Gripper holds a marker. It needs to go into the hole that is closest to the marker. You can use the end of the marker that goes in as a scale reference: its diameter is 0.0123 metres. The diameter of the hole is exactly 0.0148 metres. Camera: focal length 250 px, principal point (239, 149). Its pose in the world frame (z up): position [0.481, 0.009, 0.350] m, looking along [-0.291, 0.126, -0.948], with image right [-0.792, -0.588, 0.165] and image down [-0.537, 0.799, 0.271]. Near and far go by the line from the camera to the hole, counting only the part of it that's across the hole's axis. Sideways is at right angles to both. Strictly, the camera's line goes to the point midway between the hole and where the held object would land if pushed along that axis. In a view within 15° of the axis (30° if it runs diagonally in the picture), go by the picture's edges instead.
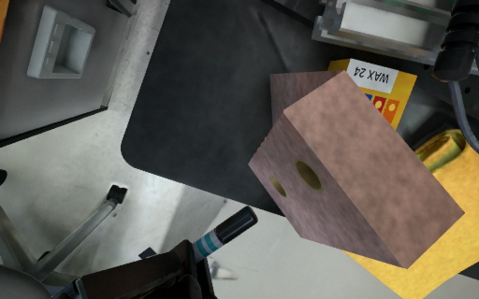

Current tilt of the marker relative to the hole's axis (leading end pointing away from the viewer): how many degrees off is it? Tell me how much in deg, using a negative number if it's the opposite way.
-16

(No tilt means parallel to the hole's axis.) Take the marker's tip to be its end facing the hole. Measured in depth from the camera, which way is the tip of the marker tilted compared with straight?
Toward the camera

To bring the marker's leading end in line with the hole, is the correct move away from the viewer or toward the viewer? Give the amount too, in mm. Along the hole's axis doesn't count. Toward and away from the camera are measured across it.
Unclear from this view: probably between 5.0 mm toward and 6.0 mm away. I'd look again from closer, or from another side.

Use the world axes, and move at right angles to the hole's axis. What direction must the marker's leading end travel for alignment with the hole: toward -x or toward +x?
+x

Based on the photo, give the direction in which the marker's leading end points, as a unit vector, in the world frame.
[-0.32, -0.95, 0.03]

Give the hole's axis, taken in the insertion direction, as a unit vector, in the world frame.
[-0.41, -0.88, -0.22]

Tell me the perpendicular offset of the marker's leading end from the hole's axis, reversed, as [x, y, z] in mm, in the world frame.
[4.2, -2.2, 0.7]
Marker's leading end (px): (253, 212)
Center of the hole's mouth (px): (278, 187)
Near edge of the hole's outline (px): (280, 185)
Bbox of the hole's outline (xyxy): [271, 177, 286, 196]
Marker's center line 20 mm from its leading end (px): (227, 230)
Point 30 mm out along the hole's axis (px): (240, 215)
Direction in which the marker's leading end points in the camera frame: [0.82, -0.58, -0.06]
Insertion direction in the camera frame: [0.81, -0.54, 0.21]
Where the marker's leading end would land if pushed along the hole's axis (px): (280, 192)
